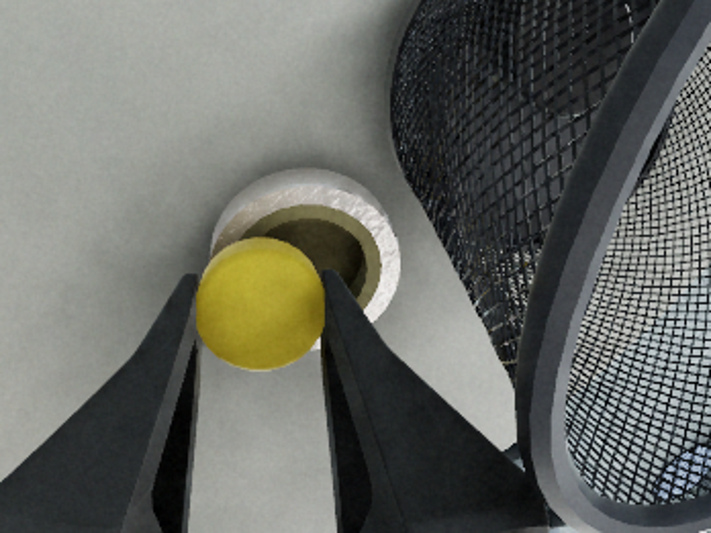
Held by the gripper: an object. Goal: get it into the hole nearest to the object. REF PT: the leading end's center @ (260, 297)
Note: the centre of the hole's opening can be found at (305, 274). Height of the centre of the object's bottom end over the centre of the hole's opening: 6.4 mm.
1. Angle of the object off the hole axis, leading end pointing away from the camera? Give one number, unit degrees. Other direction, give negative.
14.8
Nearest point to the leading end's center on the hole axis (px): (307, 287)
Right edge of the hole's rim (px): (367, 268)
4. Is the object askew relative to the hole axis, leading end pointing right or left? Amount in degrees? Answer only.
Left, 1.4°
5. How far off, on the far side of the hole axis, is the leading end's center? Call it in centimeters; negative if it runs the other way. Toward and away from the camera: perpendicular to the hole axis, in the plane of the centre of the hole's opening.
0.2
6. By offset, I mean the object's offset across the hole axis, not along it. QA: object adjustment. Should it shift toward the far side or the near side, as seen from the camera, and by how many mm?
Near side, 2 mm
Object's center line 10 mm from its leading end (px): (260, 310)
